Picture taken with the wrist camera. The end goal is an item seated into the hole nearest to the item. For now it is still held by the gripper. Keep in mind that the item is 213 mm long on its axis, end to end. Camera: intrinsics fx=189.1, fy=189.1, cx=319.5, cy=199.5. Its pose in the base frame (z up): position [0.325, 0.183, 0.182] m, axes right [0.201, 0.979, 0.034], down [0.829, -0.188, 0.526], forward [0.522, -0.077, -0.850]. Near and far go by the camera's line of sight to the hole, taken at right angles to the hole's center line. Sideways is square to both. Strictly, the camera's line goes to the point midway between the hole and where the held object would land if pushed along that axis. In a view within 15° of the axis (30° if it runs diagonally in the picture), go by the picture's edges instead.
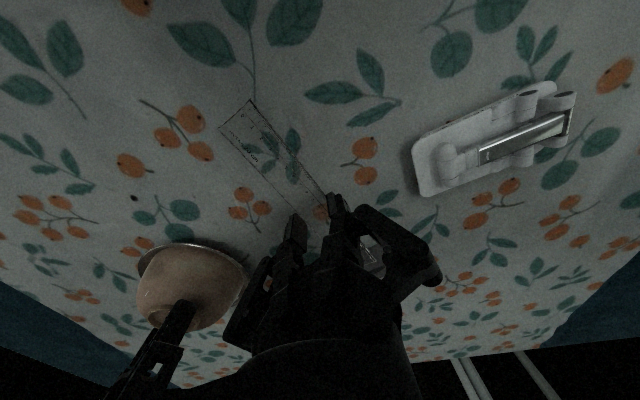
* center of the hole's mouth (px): (369, 273)
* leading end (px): (363, 265)
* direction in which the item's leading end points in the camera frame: [0.56, 0.68, 0.47]
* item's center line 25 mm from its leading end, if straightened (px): (354, 254)
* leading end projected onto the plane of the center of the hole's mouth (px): (363, 266)

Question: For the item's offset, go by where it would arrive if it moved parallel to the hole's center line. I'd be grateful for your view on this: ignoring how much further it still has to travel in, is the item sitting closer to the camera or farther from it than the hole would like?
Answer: farther

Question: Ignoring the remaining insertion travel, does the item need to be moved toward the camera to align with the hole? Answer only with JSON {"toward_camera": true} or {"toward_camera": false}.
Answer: {"toward_camera": true}

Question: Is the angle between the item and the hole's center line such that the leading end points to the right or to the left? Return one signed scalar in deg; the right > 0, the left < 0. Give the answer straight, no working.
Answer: 1

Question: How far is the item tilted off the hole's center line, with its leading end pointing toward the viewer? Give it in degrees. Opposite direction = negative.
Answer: -1

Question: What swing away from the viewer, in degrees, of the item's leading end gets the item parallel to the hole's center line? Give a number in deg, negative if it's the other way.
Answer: -1

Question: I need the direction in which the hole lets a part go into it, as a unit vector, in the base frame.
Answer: [0.93, 0.38, 0.00]

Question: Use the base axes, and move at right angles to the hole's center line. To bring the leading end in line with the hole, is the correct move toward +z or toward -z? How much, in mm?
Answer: 12.5 mm +z

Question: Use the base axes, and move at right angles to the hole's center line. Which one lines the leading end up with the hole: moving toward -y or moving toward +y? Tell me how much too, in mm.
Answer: 4.3 mm +y

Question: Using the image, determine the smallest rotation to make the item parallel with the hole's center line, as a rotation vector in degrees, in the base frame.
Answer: [0, -1, -1]

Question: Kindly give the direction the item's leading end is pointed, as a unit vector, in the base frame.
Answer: [0.92, 0.38, -0.02]
